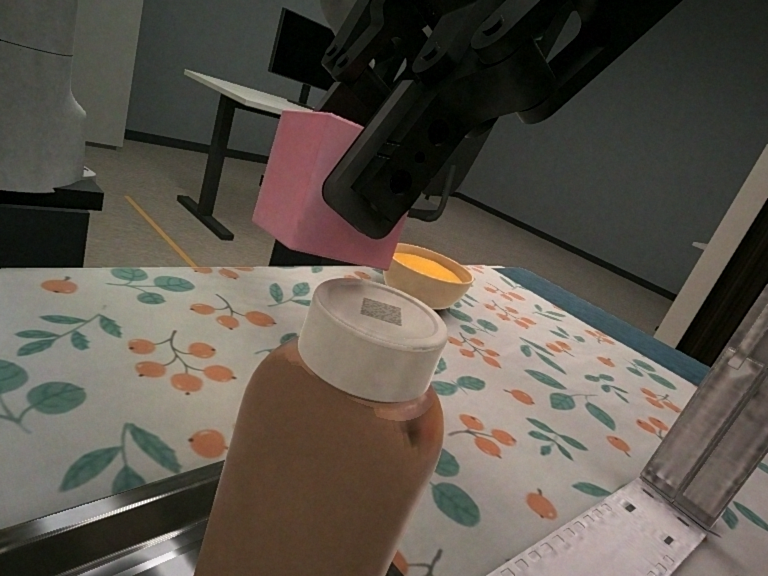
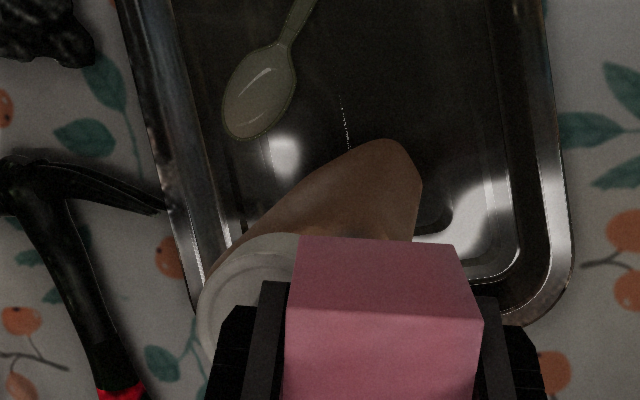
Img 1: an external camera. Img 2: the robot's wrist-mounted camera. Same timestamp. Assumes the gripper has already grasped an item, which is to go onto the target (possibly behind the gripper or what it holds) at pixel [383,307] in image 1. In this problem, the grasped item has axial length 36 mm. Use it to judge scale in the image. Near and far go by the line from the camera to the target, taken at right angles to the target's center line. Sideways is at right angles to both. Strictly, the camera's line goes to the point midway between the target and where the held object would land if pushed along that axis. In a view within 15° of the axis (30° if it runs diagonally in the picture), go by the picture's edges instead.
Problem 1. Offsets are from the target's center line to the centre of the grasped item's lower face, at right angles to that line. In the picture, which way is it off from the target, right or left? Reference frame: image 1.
left

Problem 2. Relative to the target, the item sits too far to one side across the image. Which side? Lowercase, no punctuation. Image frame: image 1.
left

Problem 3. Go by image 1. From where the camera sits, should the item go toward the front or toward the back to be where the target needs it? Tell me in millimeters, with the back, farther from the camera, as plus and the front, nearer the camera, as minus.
-15 mm

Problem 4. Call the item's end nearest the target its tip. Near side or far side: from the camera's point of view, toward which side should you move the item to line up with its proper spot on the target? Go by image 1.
Near side

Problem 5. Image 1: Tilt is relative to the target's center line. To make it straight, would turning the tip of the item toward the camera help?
No

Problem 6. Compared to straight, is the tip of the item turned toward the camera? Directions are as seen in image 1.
Yes

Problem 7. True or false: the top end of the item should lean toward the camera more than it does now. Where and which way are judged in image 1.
True
